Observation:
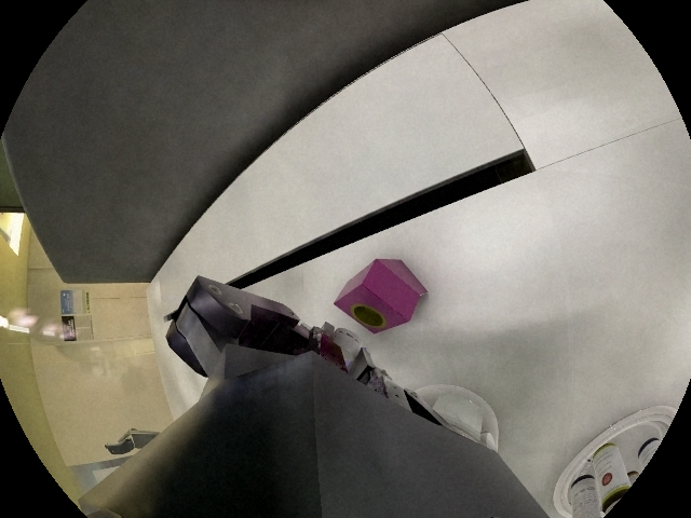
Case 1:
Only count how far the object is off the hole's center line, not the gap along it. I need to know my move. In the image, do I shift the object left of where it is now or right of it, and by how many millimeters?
Right of it, 5 mm
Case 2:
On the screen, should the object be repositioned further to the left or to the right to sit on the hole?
It should be repositioned further to the right.
